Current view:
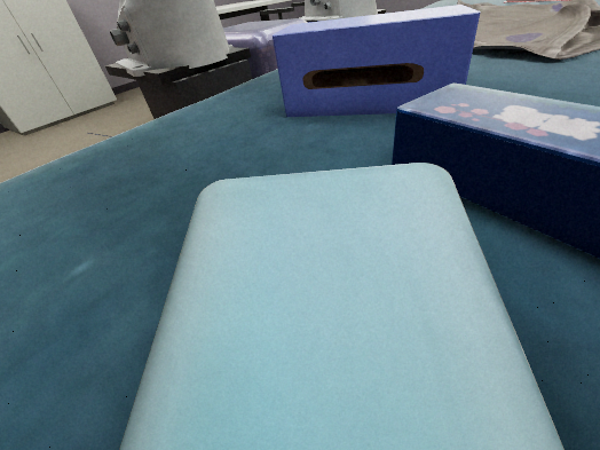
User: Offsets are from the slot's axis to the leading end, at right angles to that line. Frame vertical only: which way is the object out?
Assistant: Toward the top
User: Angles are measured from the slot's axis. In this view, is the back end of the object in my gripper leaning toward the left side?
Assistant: No
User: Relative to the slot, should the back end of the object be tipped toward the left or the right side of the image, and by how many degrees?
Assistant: Toward the left side, 11 degrees
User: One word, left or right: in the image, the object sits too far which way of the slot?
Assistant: left
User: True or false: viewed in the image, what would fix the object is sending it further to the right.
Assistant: True
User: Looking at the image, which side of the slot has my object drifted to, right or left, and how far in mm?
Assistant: Left, 5 mm
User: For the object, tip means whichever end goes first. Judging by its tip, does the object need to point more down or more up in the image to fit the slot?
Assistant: down
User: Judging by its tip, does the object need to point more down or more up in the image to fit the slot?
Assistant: down
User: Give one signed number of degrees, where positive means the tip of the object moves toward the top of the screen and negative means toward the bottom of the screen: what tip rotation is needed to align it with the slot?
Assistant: -13
